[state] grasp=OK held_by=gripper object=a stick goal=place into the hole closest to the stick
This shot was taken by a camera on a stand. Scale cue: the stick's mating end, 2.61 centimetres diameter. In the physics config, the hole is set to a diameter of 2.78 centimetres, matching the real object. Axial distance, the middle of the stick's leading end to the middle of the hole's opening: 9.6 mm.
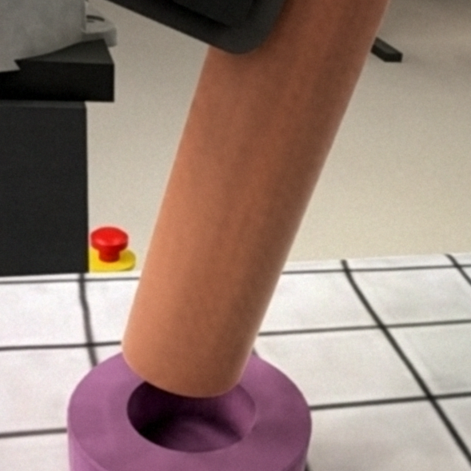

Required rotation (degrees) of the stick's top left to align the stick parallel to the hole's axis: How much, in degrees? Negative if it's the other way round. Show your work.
Lower end at (180, 363)
50 mm back along its center line: (256, 140)
If it were straight, that would be at (194, 134)
The difference has a component of 61.9 px right
At about 5.63 px/mm, that's 61.9 / 5.63 = 11.0 mm
Its top leans asin(11.0 / 50) = 13° that way, so its lower end points left
=> +13
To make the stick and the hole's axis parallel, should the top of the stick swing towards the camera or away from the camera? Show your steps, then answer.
If it were straight, the stick would be seen about 54° from end-on
It's seen about 59° from end-on
Its top leans 59 - 54 = 5° away from the camera, so its lower end points towards the camera
=> towards
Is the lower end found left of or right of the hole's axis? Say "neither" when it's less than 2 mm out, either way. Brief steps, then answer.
Lower end at (180, 363), hole at (192, 408)
Gap along the axis ≈ 9.6 mm
Pushed straight in, it lands at (178, 398)
Its miss has a component of 15.0 px left
Scale that way ≈ 4.66 px/mm
Offset = 15.0 / 4.66 = 3.2 mm
=> left
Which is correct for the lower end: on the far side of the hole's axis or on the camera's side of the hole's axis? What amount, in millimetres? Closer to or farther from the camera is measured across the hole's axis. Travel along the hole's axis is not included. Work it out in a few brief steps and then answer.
Lower end at (180, 363), hole at (192, 408)
Gap along the axis ≈ 9.6 mm
Pushed straight in, it lands at (178, 398)
Its miss has a component of 8.7 px away from the camera
Scale that way ≈ 2.92 px/mm
Offset = 8.7 / 2.92 = 3.0 mm
=> far side, 3.0 mm
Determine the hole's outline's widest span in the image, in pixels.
130 px
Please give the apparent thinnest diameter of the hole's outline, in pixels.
82 px
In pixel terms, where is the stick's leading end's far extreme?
(182, 332)
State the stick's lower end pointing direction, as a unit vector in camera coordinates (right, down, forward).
[-0.34, 0.81, 0.47]
